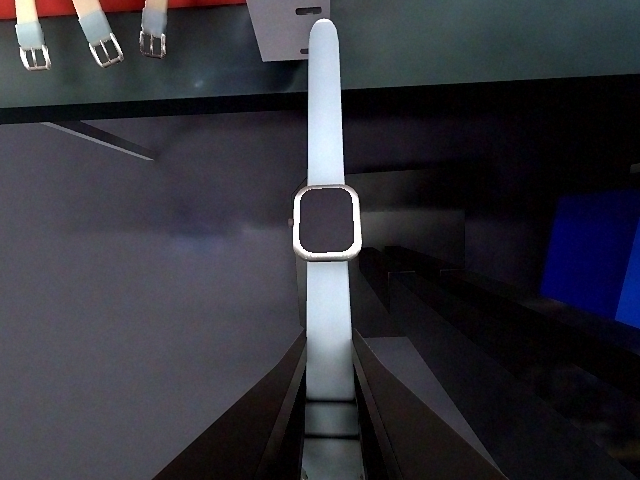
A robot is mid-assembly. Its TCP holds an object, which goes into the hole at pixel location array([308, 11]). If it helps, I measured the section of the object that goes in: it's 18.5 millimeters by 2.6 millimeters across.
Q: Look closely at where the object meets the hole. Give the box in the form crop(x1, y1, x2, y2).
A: crop(280, 0, 380, 100)
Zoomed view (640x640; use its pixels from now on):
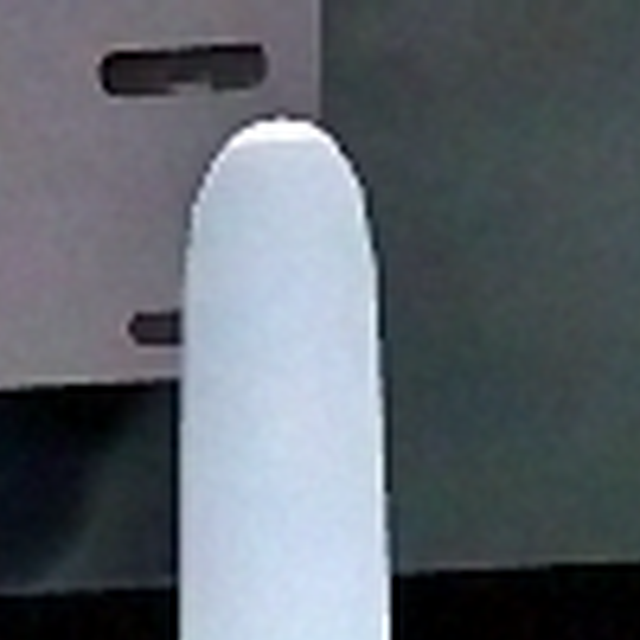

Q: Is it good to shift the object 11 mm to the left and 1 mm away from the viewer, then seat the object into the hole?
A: Not yet. Tilt the object's rear end 4° toward the viewer, pivoting on its leading end. Then make that move, and guide it straight in.
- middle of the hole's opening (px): (183, 71)
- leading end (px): (276, 133)
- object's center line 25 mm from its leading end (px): (279, 295)
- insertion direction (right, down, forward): [0.00, -0.95, 0.32]
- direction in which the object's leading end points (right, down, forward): [-0.01, -0.97, 0.25]
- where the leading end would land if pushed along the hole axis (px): (275, 66)
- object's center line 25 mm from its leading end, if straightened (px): (278, 275)
